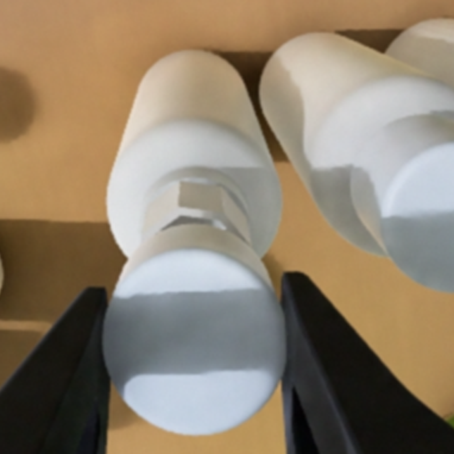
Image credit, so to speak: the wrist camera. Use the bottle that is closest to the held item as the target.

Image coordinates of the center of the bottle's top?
(194, 262)
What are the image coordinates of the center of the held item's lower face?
(194, 302)
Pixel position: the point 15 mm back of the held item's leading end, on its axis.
(194, 327)
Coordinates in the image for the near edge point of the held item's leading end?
(193, 223)
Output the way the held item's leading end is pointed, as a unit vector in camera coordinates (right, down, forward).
[0.07, 0.03, 1.00]
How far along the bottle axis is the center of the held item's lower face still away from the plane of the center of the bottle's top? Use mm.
9 mm
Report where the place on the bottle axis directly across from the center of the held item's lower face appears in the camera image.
(195, 284)
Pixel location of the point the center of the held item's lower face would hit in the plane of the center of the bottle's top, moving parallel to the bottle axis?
(194, 278)
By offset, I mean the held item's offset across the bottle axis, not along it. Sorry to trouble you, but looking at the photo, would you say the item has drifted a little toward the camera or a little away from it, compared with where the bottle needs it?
away
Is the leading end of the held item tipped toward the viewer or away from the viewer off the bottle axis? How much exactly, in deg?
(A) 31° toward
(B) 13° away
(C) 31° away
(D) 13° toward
B
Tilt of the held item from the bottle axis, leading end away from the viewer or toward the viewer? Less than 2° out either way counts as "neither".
away
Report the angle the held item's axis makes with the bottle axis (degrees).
13°
